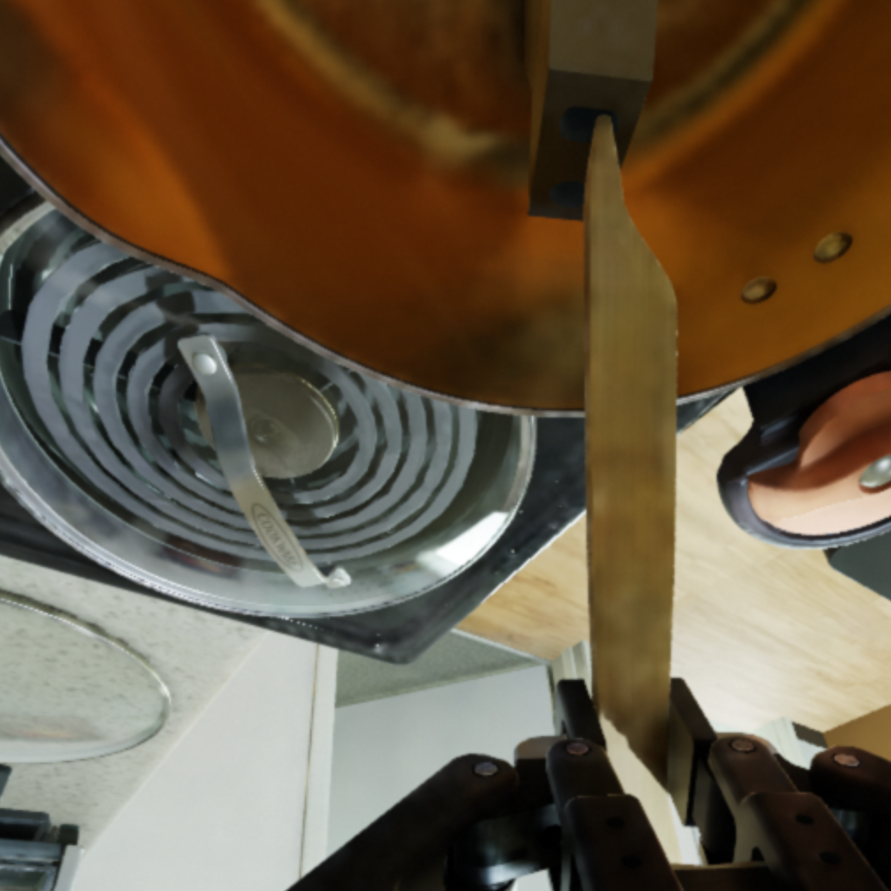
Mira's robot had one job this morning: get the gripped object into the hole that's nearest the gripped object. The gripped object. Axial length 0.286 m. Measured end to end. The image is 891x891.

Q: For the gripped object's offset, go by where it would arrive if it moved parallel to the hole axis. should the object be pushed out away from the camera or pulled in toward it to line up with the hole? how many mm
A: pushed out away from the camera, 4 mm
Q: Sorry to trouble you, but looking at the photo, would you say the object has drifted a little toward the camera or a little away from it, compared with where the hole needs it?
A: toward
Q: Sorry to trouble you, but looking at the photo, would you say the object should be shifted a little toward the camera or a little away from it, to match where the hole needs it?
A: away
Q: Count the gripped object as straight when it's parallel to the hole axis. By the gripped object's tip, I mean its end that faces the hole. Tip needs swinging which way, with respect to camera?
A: Toward the camera.
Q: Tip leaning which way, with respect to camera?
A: Away from the camera.
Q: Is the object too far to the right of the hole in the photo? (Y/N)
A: Y
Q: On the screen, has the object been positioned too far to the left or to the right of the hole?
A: It has been positioned too far to the right.
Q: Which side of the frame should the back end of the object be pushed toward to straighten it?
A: Left
